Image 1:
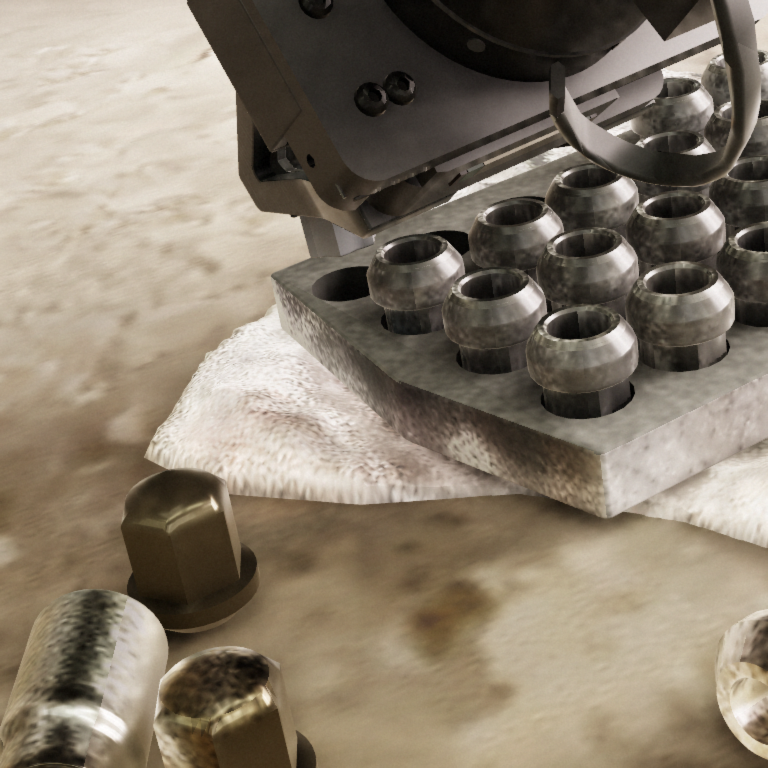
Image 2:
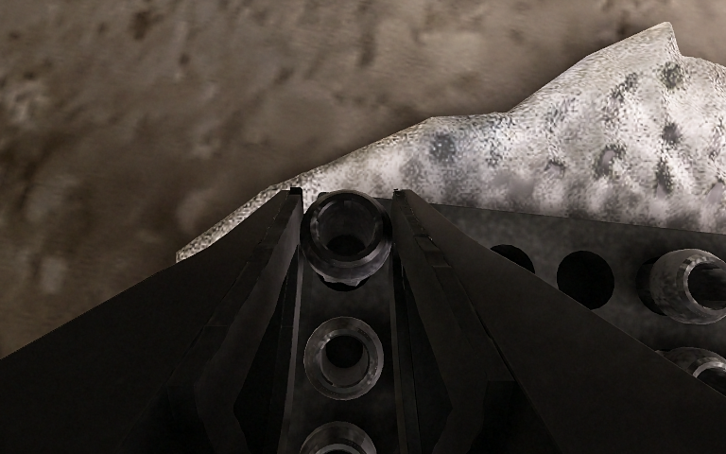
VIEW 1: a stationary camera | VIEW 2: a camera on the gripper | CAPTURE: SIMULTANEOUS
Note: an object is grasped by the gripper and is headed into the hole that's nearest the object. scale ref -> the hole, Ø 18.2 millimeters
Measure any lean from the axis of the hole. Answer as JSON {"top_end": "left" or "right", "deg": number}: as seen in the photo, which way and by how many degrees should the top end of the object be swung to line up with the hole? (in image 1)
{"top_end": "right", "deg": 4}
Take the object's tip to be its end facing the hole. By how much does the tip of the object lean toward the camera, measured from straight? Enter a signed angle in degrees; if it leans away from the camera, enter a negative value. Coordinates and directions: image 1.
7°
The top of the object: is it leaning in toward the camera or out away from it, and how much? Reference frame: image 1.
Out away from the camera, 7 degrees
